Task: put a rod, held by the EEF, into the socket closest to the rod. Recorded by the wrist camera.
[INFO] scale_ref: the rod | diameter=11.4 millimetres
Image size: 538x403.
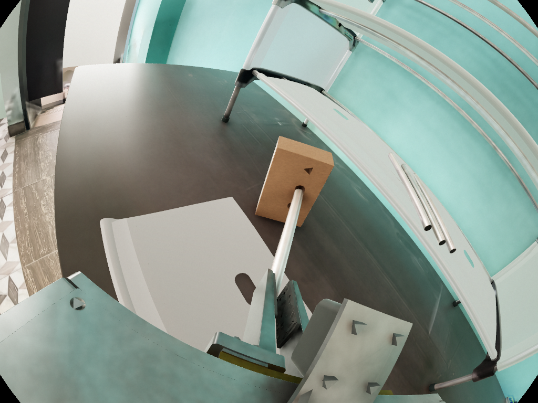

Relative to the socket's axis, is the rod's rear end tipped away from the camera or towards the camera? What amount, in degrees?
6 degrees towards
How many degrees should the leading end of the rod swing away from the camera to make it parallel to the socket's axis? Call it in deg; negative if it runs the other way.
-6
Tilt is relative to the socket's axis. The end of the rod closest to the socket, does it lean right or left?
It leans right.
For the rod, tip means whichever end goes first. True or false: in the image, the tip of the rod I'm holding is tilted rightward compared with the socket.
True
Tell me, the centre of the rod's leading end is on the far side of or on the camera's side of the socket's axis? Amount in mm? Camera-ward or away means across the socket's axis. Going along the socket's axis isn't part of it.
4.0 mm to the far side
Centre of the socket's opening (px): (300, 189)
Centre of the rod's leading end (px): (299, 192)
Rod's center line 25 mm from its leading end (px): (295, 204)
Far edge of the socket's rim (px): (299, 193)
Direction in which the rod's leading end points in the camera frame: [0.25, -0.57, 0.78]
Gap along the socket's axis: 1.4 mm
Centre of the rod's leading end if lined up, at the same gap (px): (299, 190)
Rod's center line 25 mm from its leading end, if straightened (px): (298, 206)
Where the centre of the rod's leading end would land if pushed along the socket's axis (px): (299, 192)
